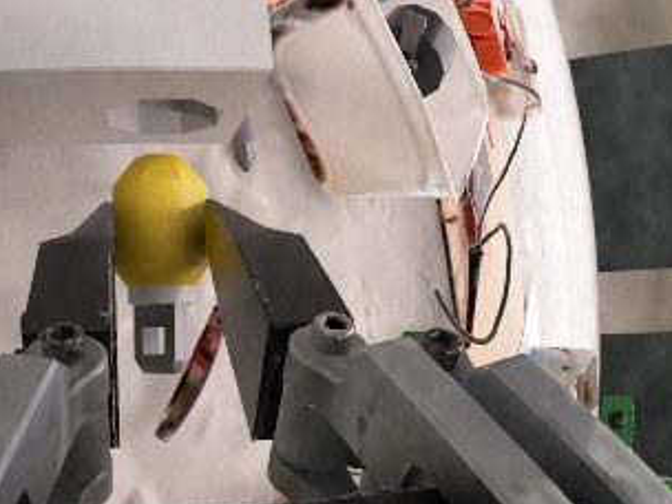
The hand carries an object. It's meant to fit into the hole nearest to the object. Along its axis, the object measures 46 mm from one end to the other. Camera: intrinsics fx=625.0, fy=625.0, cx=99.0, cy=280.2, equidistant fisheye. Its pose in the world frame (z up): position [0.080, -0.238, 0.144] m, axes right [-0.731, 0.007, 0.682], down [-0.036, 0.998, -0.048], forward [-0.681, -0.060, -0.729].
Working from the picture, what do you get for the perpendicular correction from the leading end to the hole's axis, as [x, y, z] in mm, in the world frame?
[-2.2, 0.0, 0.2]
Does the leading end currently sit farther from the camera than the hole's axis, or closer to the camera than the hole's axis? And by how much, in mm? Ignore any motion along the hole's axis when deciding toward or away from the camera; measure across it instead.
2 mm closer
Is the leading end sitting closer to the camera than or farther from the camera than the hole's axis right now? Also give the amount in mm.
2 mm closer
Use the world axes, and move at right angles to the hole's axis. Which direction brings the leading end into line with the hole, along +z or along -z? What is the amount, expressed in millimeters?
0 mm
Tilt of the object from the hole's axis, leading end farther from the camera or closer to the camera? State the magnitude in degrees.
1 degree farther
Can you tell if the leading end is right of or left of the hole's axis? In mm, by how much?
2 mm left
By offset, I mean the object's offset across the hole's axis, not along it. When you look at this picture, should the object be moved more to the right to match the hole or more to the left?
right
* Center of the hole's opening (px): [164, 118]
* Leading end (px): [158, 159]
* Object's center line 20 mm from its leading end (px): [160, 249]
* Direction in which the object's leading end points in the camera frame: [-0.01, -1.00, 0.07]
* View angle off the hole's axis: 72 degrees
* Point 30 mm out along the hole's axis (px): [167, 250]
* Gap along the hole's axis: 10 mm
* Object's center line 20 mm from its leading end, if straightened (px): [159, 249]
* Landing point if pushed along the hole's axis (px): [156, 116]
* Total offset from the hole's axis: 2 mm
